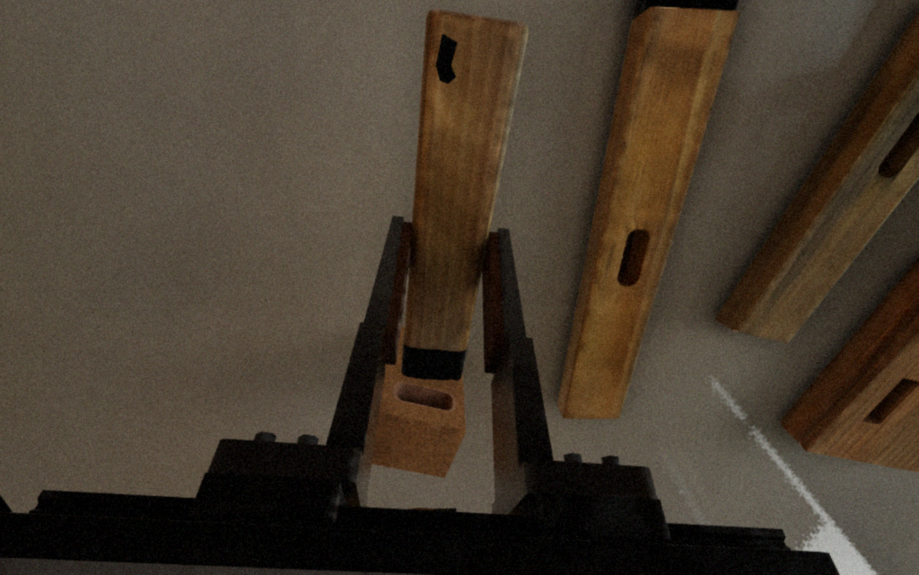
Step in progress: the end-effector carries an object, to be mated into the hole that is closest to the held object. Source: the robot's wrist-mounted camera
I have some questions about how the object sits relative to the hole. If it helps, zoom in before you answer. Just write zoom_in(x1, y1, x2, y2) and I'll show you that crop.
zoom_in(260, 90, 620, 450)
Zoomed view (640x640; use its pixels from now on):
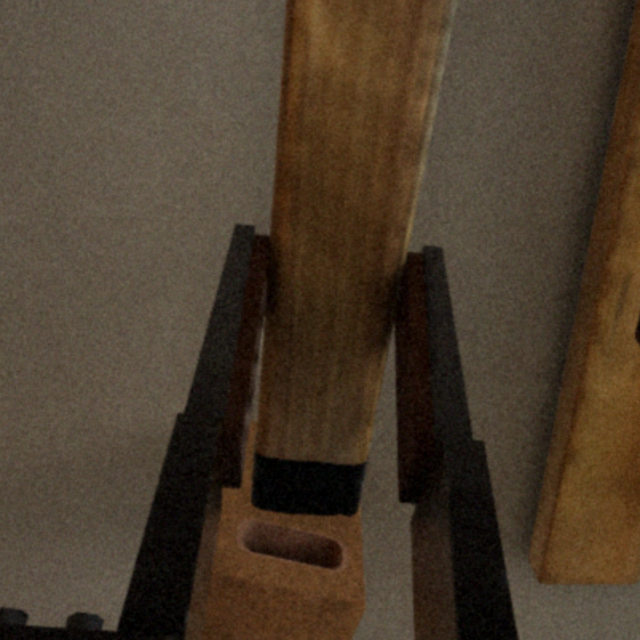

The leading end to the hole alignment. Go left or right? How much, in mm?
Right, 1 mm

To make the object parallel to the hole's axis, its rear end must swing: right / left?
Right

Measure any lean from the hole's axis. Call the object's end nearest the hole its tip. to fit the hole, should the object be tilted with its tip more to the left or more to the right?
left

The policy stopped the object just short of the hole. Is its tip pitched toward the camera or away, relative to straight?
Its tip is pitched away from the camera.

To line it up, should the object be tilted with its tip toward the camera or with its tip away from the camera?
Tilt it 10.4° with its tip toward the camera.

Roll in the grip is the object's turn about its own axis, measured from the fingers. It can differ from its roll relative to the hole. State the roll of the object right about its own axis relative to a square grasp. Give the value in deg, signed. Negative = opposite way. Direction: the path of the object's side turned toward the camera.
0.4

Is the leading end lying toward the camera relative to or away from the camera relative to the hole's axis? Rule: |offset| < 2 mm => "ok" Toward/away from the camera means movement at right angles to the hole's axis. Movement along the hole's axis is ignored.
Toward

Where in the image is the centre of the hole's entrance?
x=293, y=544

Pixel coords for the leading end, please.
x=305, y=500

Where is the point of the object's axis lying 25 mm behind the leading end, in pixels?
x=314, y=426

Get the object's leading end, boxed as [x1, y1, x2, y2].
[250, 482, 358, 520]

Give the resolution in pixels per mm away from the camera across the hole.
2.6

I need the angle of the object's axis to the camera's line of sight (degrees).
42.0°

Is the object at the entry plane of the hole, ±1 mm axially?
No

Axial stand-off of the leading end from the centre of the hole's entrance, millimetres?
20 mm

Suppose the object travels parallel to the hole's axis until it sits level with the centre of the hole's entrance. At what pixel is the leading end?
x=283, y=559

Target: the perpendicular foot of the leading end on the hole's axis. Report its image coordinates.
x=314, y=487
